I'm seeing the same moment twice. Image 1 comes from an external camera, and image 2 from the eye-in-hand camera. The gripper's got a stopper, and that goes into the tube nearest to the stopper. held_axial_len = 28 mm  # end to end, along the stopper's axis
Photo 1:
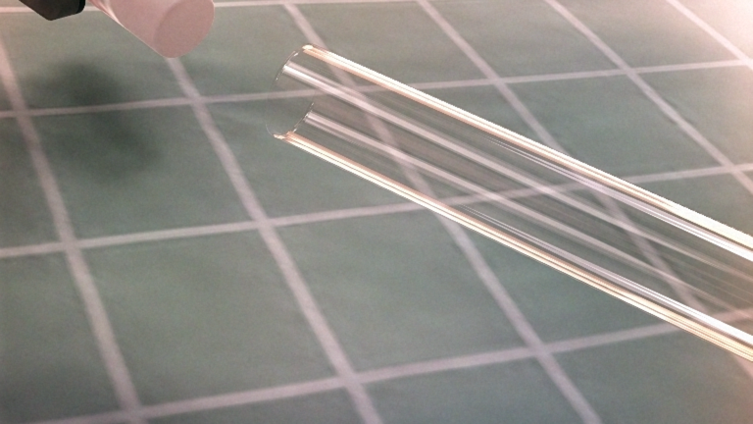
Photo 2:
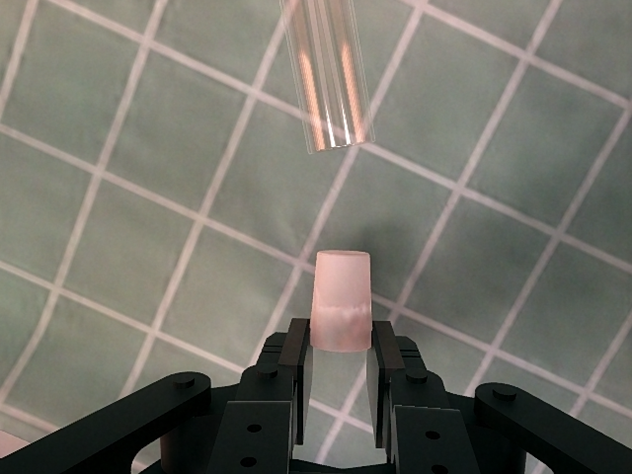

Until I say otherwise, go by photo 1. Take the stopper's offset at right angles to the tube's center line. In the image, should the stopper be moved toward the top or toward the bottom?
Bottom
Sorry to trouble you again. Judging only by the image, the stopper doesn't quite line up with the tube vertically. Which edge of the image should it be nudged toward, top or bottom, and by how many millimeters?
Bottom, 2.7 mm
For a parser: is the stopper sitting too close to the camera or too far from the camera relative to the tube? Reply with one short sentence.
It is too far from the camera.
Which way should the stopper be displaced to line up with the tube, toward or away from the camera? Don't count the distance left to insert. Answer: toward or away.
toward
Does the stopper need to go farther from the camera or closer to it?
Closer to the camera, by 4.3 mm.
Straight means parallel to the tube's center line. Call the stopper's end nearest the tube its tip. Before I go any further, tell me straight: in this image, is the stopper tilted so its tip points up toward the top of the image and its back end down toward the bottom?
No
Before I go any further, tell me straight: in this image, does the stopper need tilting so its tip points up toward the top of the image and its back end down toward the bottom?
Yes
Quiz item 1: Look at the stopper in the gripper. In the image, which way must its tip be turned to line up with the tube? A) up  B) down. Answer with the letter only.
A
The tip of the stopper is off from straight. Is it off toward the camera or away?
toward
